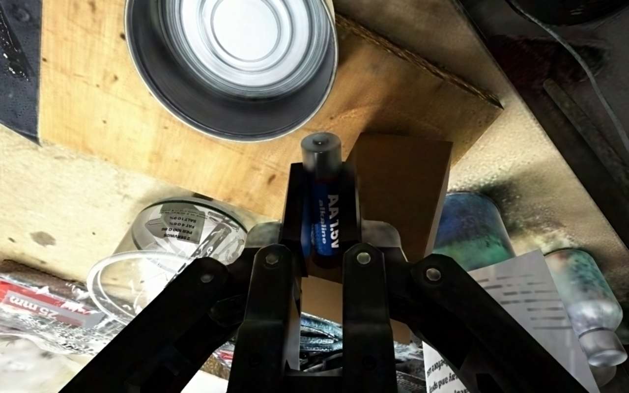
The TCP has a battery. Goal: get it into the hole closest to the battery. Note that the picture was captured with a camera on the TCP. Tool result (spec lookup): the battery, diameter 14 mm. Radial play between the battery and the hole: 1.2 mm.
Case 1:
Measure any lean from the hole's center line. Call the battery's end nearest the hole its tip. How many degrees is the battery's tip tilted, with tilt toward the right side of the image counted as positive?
-4.8°
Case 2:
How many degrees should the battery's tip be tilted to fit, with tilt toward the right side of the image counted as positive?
4.8°
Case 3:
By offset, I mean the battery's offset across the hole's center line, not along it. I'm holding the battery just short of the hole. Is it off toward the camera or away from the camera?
It's off away from the camera.
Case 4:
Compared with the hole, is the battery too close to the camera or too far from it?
Too far
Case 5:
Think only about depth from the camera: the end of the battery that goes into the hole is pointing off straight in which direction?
Toward the camera
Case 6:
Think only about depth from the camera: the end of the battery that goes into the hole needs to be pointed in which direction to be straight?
Away from the camera
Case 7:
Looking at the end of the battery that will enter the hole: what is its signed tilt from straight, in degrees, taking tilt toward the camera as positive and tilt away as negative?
6.6°
